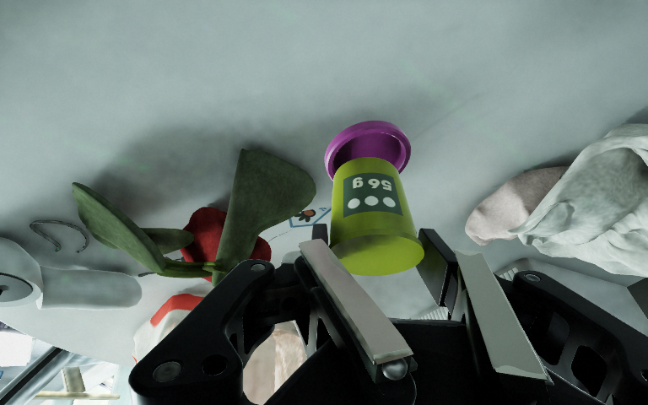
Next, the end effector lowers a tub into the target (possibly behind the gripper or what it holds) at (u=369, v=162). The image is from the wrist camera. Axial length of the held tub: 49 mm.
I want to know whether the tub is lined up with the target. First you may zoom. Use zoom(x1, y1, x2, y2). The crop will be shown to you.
zoom(280, 110, 460, 290)
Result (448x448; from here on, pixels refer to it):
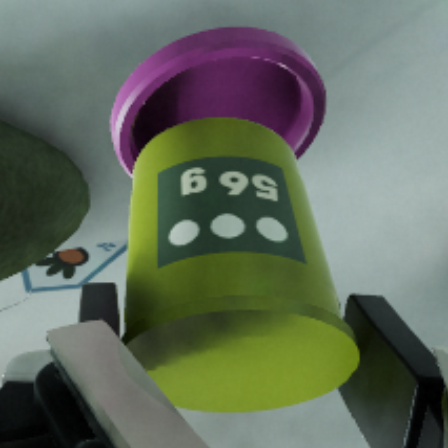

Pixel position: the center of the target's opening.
[221, 130]

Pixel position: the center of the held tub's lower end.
[214, 169]

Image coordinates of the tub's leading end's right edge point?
[296, 155]

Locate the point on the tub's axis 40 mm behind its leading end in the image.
[223, 324]

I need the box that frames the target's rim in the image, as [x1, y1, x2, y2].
[131, 58, 310, 191]

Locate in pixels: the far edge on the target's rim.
[238, 186]

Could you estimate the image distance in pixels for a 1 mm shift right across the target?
4.4

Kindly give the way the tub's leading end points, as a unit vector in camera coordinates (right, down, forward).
[0.02, -0.83, 0.56]

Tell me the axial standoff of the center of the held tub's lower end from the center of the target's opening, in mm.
9 mm

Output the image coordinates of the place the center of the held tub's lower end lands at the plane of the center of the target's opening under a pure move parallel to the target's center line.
[206, 143]

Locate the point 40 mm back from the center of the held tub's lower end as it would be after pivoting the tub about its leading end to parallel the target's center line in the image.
[257, 315]

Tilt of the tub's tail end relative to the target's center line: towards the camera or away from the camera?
away

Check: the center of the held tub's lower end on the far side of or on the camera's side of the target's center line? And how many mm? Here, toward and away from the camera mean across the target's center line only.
far side, 3 mm

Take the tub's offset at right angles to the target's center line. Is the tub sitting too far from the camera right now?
Yes

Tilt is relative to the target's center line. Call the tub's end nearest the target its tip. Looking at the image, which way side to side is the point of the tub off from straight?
Right

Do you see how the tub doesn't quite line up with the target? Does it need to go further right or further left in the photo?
It needs to go further right.

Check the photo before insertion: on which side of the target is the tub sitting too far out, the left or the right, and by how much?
The left, 4 mm
